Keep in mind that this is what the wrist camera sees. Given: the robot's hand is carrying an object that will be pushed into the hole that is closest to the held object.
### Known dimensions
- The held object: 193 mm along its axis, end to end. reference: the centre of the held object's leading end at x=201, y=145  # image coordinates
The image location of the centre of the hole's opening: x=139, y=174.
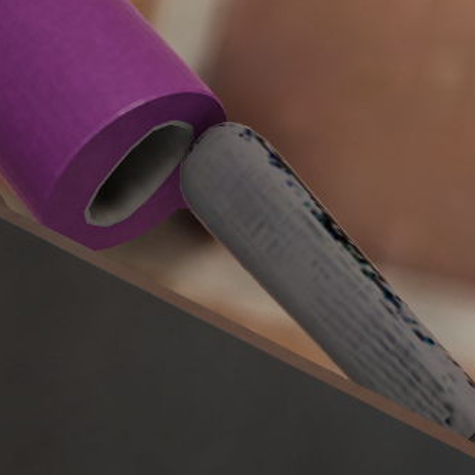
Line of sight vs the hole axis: 60 degrees
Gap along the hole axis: 1.8 mm
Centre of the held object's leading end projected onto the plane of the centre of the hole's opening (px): x=194, y=137
